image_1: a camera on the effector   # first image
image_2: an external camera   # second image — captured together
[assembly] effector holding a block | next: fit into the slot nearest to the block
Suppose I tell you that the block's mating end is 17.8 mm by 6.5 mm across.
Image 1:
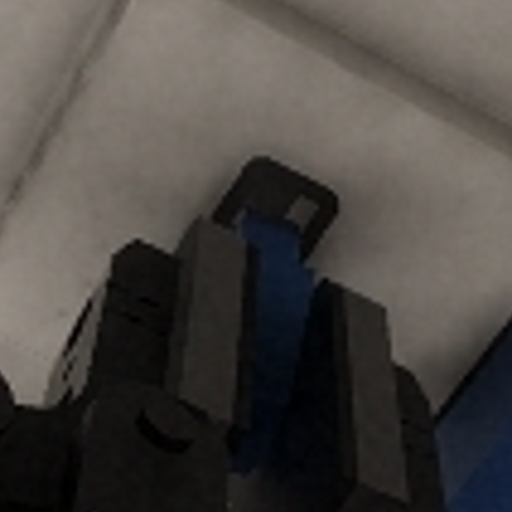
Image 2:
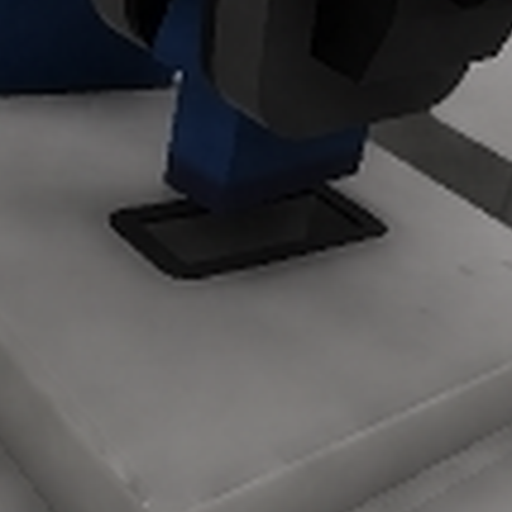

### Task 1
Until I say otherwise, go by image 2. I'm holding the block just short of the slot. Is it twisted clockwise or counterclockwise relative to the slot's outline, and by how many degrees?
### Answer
Counterclockwise, 10 degrees.
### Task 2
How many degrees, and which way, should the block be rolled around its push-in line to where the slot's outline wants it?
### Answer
10° clockwise.
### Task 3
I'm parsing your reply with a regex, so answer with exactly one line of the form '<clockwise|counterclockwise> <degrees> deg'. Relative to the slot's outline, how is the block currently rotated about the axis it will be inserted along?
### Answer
counterclockwise 10 deg
